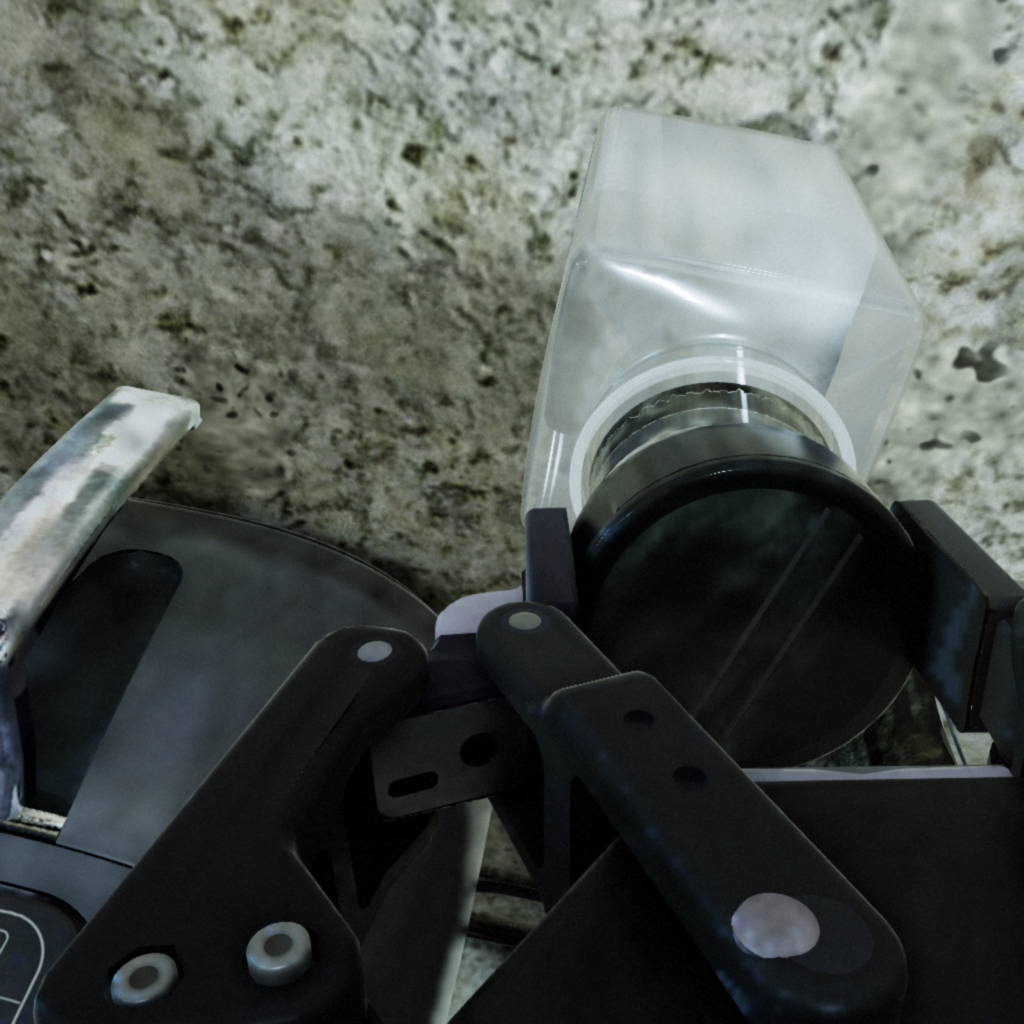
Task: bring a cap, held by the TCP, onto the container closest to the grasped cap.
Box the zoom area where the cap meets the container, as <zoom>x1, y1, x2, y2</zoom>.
<zoom>440, 220, 940, 720</zoom>
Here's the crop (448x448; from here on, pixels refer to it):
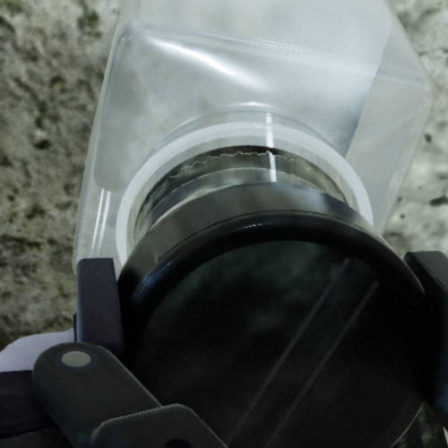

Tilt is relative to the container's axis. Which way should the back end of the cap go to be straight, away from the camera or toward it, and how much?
Away from the camera, 11 degrees.

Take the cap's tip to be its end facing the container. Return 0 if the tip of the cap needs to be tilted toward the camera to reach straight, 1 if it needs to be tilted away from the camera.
0

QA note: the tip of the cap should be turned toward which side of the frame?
Right

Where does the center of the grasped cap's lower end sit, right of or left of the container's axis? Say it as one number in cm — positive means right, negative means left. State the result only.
+0.1

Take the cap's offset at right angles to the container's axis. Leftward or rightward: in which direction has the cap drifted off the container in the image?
Rightward
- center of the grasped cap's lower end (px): [254, 319]
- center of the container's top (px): [244, 280]
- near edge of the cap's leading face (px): [239, 182]
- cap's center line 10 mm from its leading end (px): [264, 343]
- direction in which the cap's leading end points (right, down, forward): [0.02, -0.38, 0.92]
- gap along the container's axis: 1.7 cm
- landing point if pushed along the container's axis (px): [250, 268]
